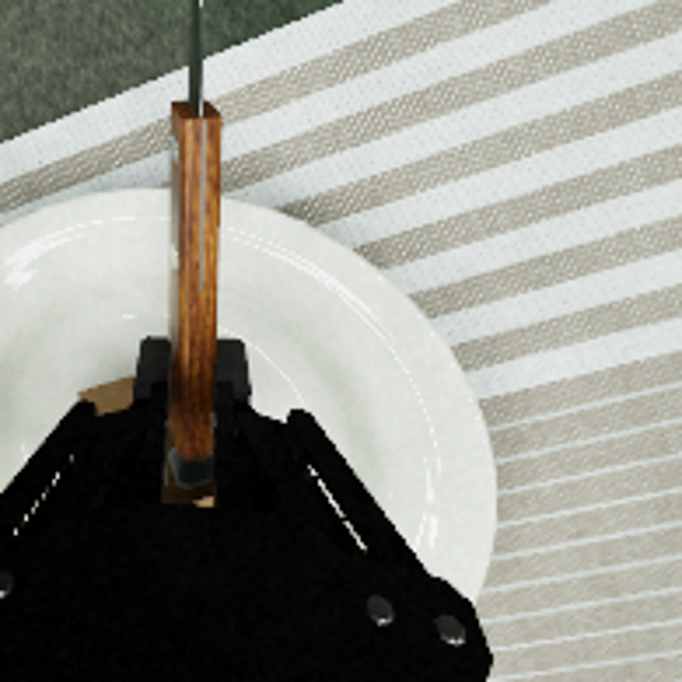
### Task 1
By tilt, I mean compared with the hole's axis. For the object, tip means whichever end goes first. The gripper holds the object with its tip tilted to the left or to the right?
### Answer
The tip is tilted to the left.
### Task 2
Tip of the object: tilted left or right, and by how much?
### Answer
Left by 9.7°
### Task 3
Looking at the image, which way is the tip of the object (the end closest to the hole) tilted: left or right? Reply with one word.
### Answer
left
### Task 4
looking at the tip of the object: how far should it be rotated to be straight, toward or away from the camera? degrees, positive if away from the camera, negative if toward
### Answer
-17.7°
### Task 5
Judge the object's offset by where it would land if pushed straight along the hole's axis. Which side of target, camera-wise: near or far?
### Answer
Far.
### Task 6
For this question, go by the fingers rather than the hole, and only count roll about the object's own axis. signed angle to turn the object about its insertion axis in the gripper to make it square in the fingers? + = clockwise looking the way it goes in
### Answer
+16.5°
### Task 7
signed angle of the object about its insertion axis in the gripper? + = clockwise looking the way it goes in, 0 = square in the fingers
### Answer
-16.5°
